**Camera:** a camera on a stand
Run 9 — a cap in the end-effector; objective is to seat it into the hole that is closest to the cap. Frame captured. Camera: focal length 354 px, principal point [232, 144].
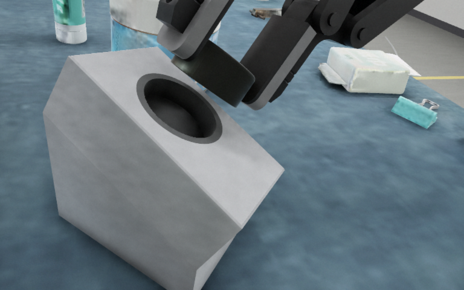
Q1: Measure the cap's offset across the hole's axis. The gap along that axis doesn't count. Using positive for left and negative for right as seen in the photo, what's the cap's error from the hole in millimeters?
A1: -1.7 mm

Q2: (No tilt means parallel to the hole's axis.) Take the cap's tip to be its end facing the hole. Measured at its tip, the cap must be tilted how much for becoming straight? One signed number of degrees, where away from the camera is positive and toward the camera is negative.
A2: +24°

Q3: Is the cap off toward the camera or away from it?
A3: away
